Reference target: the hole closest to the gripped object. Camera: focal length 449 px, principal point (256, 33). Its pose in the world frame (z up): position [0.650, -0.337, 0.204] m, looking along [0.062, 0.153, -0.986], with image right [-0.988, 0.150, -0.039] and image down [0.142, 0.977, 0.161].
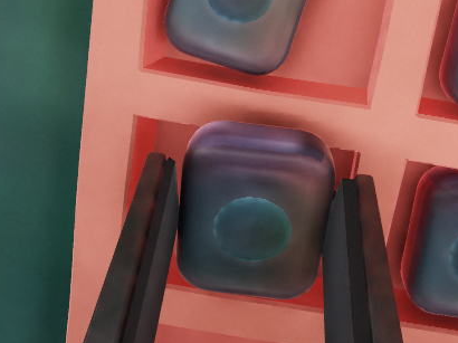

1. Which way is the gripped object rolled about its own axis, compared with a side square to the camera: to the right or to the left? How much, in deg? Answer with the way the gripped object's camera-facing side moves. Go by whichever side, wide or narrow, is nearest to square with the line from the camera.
right, 3 degrees
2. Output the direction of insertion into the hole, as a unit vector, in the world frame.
[0.00, 0.00, -1.00]
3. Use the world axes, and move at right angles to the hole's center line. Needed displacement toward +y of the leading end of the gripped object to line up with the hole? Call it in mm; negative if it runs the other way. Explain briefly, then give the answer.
Move to the right ≈ -4.9 mm, along [-0.96, 0.27, 0.00]
Move further from the camera ≈ 13.1 mm, along [0.27, 0.96, 0.00]
y: -4.9 × 0.27 + 13.1 × 0.96 = 11.3 mm
So: 11.3
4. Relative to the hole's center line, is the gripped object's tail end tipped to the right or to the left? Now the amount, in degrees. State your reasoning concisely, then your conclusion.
Leading end at (254, 199)
10 mm back along its center line: (252, 224)
If it were straight, that would be at (252, 219)
The difference has a component of 0.7 px to the right
At about 3.87 px/mm, that's 0.7 / 3.87 = 0.2 mm
Its tail end leans asin(0.2 / 10) = 1° that way, so its leading end points to the left
So: right, 1 degree
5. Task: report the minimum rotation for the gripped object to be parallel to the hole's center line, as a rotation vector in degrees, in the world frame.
[8, -1, 0]
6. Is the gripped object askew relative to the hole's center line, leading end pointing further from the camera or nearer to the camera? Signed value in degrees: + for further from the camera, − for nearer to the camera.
-8
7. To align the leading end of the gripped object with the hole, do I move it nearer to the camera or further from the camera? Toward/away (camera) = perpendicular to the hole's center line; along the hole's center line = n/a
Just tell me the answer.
further
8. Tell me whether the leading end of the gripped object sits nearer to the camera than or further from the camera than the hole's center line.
nearer
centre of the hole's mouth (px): (235, 217)
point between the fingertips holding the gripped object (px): (255, 196)
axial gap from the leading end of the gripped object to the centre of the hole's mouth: 10.9 mm
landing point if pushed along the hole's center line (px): (255, 180)
